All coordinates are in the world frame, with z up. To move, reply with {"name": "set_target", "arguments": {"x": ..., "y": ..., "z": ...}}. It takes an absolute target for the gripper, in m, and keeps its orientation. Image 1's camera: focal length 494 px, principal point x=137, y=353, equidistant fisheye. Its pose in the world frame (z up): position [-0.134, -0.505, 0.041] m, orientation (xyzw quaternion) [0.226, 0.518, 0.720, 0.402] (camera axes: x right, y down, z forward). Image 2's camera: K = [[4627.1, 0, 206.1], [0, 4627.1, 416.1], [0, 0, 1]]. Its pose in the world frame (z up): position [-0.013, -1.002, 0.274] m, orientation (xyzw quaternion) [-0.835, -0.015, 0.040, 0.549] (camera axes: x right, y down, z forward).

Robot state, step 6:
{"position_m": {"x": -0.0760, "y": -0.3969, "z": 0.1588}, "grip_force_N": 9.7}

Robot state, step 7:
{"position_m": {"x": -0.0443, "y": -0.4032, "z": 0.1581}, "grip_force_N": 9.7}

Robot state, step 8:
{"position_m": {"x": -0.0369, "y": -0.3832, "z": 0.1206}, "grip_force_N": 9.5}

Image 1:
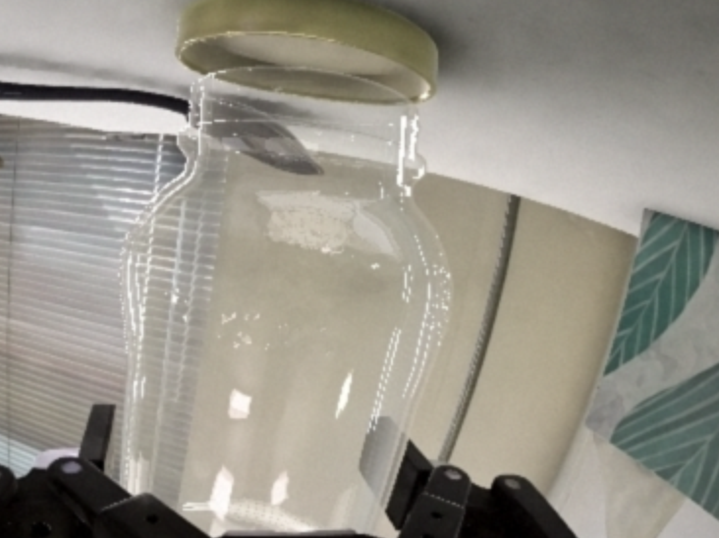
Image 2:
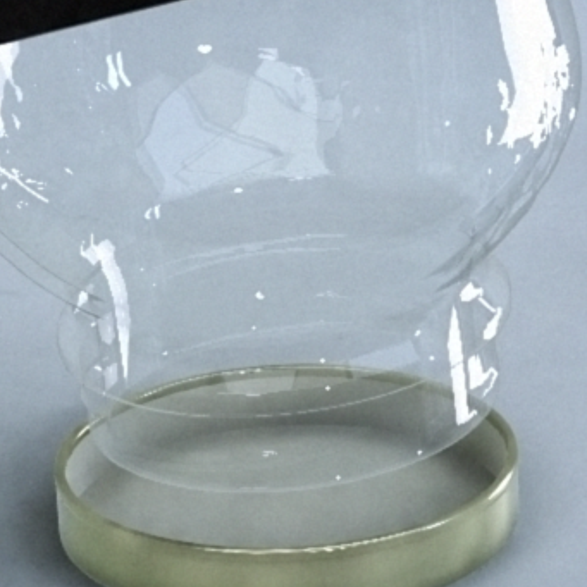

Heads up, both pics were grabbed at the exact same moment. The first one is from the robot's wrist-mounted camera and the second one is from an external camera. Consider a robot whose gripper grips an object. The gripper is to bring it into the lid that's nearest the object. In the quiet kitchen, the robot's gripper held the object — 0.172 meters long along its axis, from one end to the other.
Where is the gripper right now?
{"x": -0.0369, "y": -0.3832, "z": 0.1206}

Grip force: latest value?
9.5 N
